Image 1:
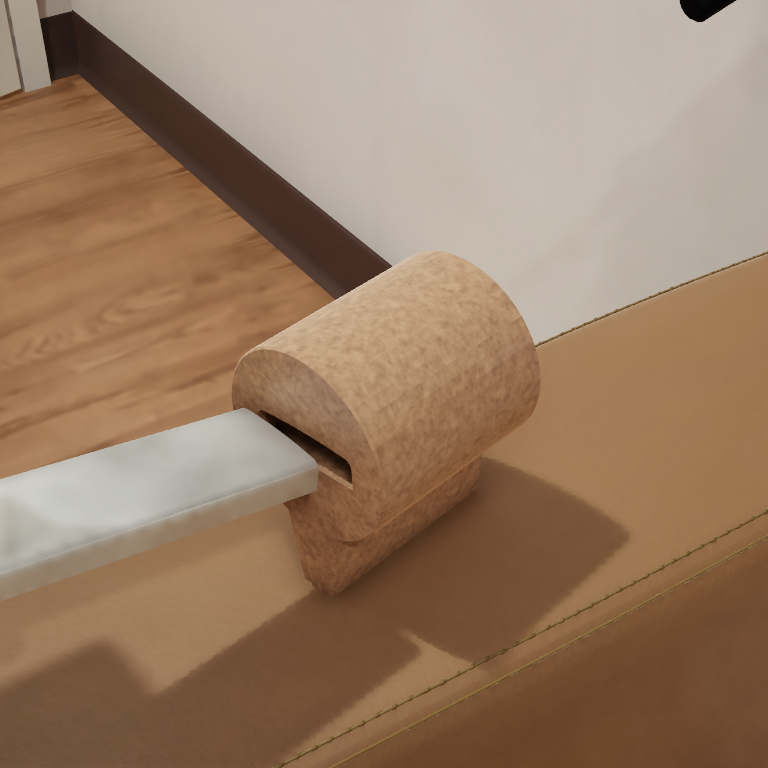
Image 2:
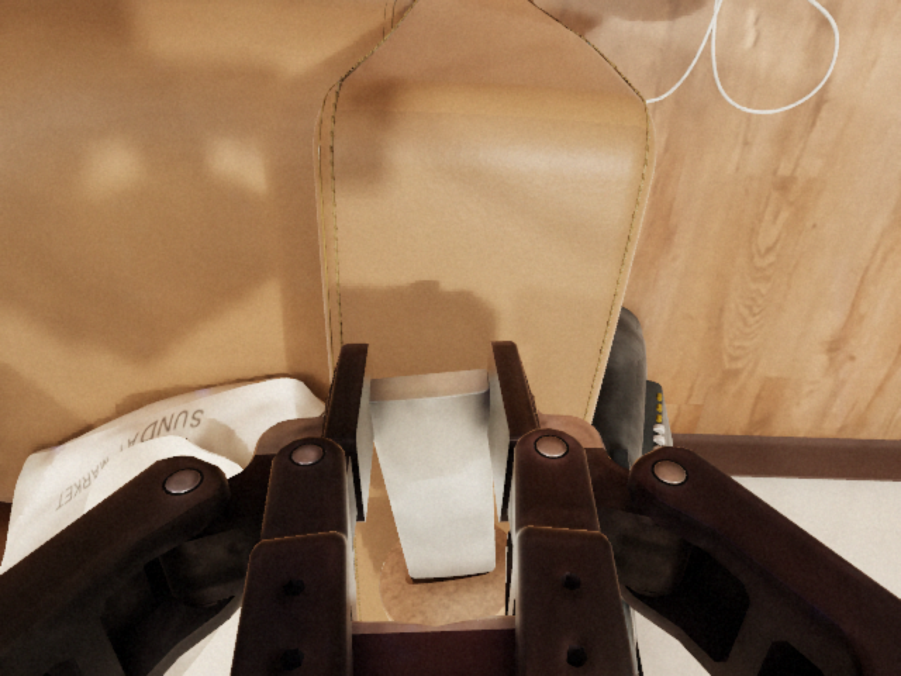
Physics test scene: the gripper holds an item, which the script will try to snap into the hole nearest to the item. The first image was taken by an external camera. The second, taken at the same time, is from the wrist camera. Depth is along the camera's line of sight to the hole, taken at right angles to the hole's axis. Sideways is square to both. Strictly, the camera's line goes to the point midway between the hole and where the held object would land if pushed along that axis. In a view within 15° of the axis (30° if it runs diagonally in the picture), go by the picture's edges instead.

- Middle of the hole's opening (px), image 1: (304, 447)
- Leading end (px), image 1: (279, 445)
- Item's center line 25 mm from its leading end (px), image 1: (181, 476)
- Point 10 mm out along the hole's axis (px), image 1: (270, 469)
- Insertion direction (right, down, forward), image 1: [0.69, -0.45, 0.57]
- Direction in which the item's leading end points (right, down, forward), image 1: [0.77, -0.23, 0.60]
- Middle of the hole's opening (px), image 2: (447, 570)
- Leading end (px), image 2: (452, 565)
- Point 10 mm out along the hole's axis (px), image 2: (441, 551)
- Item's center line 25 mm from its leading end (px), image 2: (446, 528)
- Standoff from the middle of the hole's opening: 5 mm
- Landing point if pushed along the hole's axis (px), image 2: (454, 574)
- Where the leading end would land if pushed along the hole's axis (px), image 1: (295, 434)
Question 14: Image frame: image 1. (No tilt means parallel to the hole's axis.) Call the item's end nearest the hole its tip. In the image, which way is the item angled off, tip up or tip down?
Tip down
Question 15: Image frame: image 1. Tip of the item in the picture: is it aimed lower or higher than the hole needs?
lower
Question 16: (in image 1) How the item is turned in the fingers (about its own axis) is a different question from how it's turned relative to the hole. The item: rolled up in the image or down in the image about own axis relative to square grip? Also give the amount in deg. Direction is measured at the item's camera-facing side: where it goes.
1 degree up
